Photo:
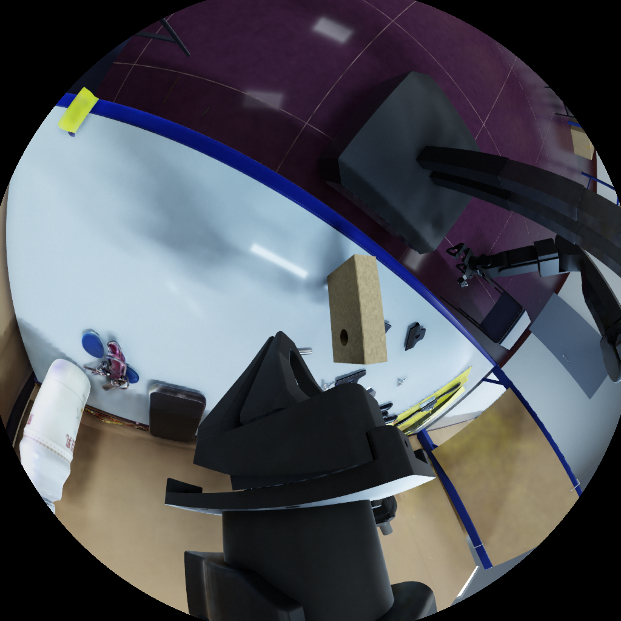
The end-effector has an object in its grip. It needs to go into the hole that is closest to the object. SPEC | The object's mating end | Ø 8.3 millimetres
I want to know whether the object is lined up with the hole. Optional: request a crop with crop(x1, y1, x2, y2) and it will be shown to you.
crop(270, 280, 380, 390)
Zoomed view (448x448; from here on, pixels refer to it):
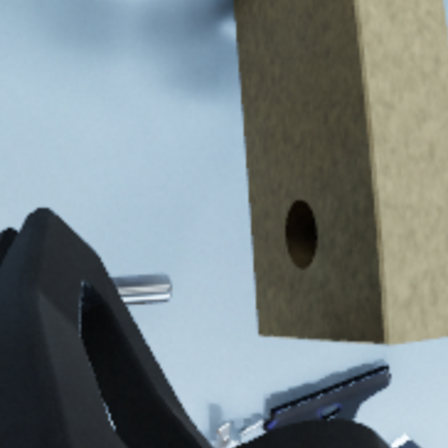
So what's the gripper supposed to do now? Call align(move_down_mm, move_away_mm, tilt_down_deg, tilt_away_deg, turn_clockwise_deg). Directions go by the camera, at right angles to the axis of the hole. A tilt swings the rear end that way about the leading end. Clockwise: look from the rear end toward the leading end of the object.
align(-7.8, 6.0, -1, -3, 0)
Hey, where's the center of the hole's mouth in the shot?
[300, 234]
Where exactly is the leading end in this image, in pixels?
[169, 287]
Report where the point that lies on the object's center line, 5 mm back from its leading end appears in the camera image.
[140, 289]
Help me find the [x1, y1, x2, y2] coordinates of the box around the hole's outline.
[285, 199, 317, 269]
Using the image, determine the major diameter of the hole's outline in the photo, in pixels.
70 px
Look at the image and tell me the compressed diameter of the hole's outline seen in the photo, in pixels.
31 px
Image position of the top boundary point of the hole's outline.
[298, 199]
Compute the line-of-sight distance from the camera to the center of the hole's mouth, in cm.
17.0 cm
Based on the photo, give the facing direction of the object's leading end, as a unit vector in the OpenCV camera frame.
[0.96, -0.02, 0.27]
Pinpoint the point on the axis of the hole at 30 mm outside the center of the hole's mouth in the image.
[145, 242]
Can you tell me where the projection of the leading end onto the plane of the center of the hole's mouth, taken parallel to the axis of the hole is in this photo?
[318, 276]
